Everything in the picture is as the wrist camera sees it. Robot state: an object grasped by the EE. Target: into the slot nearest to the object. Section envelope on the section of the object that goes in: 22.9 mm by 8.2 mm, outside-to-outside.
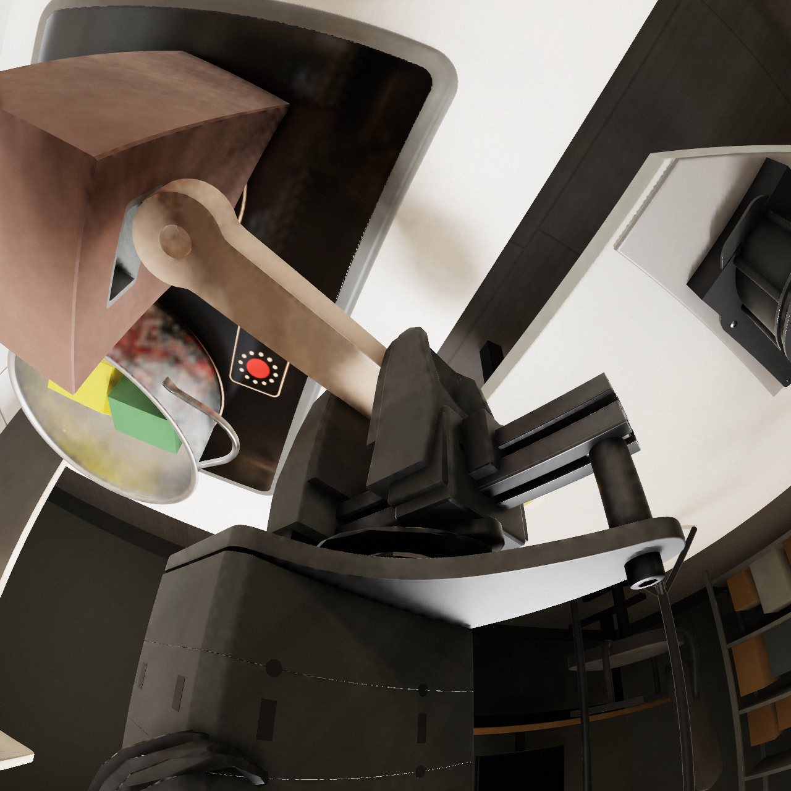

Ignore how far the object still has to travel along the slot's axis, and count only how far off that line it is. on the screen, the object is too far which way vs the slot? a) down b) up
b
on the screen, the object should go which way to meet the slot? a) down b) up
a
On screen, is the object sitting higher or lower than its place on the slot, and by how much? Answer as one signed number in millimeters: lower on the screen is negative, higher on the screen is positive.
+9.9 mm
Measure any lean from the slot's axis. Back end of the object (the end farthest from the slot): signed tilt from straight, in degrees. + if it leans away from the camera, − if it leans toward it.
10.2°
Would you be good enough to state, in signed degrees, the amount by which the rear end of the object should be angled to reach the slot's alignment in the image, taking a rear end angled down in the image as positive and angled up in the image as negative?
-6.4°
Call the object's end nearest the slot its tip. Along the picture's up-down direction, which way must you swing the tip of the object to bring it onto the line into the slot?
Downward
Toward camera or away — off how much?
7.5 mm toward the camera.
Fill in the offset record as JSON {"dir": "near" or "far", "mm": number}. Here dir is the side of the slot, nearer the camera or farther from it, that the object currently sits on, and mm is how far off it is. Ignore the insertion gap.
{"dir": "near", "mm": 7.5}
